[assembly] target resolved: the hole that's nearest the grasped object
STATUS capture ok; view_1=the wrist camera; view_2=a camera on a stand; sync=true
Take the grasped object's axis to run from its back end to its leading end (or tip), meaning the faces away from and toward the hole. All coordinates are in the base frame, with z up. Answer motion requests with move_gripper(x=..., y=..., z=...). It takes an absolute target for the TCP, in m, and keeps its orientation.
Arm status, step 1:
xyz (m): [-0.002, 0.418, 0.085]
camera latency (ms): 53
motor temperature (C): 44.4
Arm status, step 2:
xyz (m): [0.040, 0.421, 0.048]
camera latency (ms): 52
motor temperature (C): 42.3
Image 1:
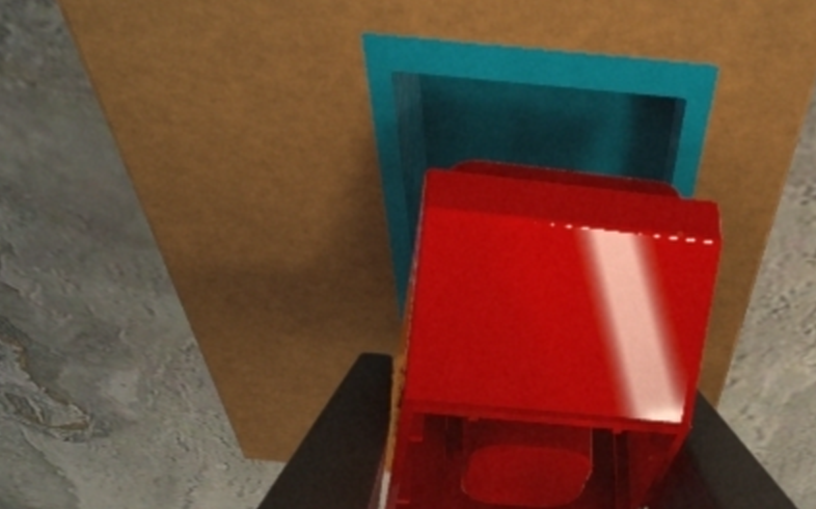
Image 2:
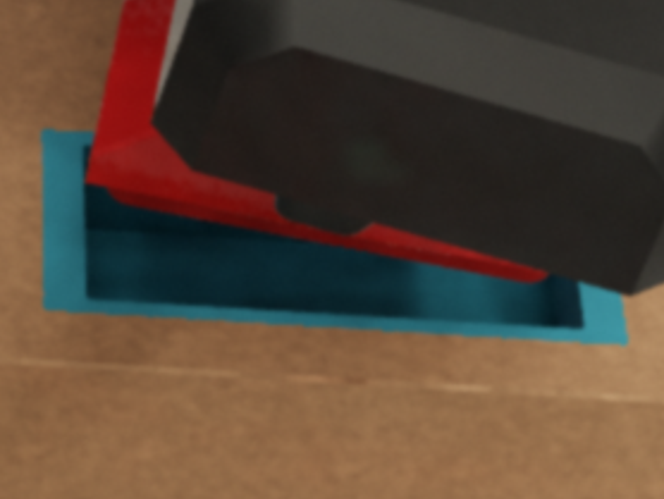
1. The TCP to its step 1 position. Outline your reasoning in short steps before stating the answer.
Now at [0.040, 0.421, 0.048]
Move by [-0.042, -0.003, 0.037]
x: 0.040 - 0.042 = -0.002
y: 0.421 - 0.003 = 0.418
z: 0.048 + 0.037 = 0.085
Answer: move_gripper(x=-0.002, y=0.418, z=0.085)

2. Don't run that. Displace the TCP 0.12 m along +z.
move_gripper(x=0.040, y=0.421, z=0.168)

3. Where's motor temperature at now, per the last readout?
42.3 C

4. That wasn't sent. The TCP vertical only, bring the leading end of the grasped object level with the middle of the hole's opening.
move_gripper(x=0.040, y=0.421, z=0.038)
